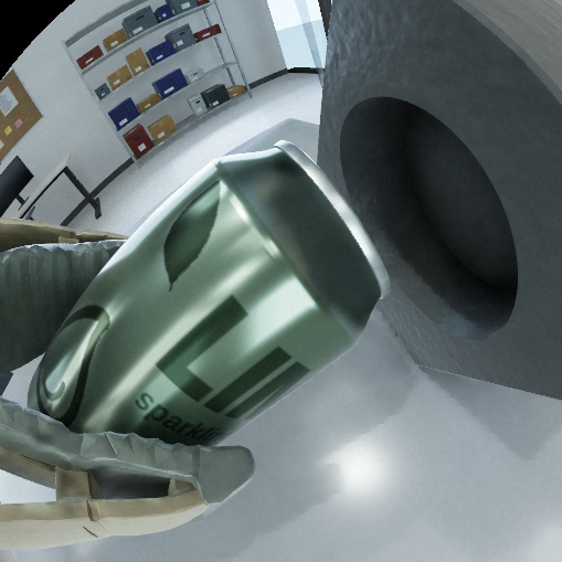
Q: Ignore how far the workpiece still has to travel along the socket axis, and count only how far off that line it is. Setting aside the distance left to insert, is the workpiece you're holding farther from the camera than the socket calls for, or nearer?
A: Farther
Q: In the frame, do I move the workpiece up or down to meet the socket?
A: down
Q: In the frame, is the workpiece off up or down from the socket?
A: up
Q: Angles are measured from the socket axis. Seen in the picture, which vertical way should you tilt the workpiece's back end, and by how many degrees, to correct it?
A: Up, 6°
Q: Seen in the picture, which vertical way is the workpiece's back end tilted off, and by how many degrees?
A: Down, 6°
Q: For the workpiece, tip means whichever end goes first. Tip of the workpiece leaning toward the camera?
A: Yes
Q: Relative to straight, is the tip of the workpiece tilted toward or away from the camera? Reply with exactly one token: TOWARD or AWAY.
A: TOWARD
